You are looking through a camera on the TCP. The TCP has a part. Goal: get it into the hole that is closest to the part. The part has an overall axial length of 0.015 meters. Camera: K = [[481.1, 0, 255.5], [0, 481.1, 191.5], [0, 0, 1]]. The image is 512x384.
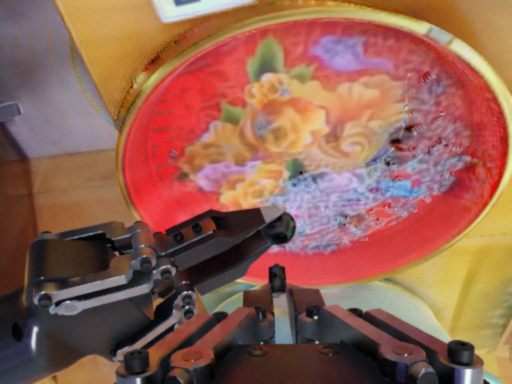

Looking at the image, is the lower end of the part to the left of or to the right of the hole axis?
left
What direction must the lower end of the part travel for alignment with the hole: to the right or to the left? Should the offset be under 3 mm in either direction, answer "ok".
ok
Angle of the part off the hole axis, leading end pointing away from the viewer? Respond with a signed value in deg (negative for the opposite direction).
-13
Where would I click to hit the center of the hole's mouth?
[279, 238]
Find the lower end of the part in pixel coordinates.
[276, 264]
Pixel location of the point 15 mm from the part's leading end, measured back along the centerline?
[278, 294]
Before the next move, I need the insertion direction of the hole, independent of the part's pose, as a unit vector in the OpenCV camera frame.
[0.00, -0.75, 0.66]
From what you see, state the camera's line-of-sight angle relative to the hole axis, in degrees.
54°
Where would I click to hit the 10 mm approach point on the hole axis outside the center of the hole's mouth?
[279, 254]
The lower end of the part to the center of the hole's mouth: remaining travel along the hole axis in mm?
15.6 mm
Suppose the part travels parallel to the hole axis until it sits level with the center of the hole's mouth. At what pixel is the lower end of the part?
[275, 238]
